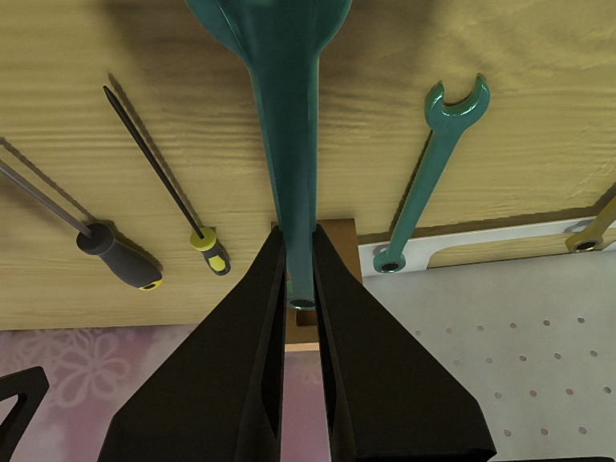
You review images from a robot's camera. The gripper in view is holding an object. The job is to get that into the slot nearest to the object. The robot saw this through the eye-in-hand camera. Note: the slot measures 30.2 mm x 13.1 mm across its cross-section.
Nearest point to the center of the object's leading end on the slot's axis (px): (321, 309)
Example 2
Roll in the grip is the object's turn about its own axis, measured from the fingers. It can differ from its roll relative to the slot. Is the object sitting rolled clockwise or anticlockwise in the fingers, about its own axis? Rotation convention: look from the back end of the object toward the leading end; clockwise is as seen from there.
Clockwise
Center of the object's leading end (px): (303, 303)
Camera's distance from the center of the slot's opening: 19.7 cm
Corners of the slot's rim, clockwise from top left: (294, 304), (345, 301), (348, 324), (295, 326)
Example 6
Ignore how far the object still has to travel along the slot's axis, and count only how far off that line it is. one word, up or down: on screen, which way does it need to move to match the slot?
down
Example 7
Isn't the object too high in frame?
Yes
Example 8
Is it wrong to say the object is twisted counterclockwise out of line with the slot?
Yes
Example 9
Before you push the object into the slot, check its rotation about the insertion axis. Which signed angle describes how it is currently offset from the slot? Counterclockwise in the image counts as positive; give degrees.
-8°
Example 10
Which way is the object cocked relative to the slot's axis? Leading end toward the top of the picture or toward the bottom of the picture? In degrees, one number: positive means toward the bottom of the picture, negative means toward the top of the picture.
0
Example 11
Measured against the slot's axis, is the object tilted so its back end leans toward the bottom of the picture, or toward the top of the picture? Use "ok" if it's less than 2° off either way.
ok
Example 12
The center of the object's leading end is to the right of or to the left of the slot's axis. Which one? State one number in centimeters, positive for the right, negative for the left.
-0.98
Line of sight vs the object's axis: 16°
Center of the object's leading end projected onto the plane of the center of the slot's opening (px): (304, 307)
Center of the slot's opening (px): (321, 313)
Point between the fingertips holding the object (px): (298, 236)
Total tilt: 0°
